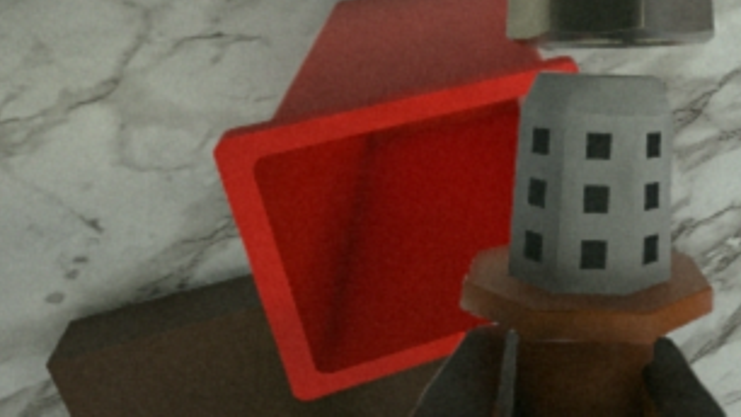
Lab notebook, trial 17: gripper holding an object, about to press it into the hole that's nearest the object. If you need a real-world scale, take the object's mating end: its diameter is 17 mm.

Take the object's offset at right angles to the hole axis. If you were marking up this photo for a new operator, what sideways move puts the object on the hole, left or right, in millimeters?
Right, 2.1 mm
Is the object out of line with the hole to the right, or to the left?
left
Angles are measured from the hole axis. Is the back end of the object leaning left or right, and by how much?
Left, 3.7°
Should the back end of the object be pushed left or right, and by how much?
Right, 3.7°
